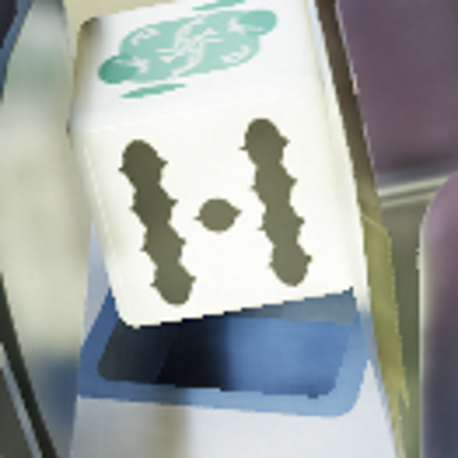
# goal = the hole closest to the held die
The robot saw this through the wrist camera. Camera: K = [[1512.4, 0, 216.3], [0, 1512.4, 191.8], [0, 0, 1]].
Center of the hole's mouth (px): (240, 303)
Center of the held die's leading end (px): (236, 248)
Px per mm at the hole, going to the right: 14.0
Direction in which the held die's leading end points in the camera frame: [0.18, 0.83, 0.52]
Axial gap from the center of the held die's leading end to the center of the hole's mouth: 5 mm
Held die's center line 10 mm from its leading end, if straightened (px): (213, 131)
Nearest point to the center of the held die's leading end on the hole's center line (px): (228, 247)
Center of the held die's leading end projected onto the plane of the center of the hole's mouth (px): (247, 303)
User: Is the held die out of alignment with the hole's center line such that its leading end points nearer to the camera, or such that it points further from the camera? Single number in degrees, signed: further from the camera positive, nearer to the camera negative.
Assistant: -5
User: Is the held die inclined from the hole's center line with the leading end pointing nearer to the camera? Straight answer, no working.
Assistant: Yes
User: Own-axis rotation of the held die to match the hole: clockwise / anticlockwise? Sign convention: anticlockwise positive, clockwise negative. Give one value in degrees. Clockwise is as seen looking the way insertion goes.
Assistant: -18
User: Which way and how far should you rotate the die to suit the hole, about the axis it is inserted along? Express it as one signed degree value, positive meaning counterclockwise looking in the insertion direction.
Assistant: -18°
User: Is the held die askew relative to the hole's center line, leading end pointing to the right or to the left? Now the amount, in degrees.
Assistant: 1 degree right
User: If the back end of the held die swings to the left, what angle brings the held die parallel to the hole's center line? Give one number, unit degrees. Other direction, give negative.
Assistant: -1
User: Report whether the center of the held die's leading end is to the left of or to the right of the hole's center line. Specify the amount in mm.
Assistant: 1 mm right
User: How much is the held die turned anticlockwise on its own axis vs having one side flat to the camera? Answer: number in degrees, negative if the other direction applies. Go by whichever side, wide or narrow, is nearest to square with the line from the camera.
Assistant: -4
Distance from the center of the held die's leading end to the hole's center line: 1 mm
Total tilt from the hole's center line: 5 degrees
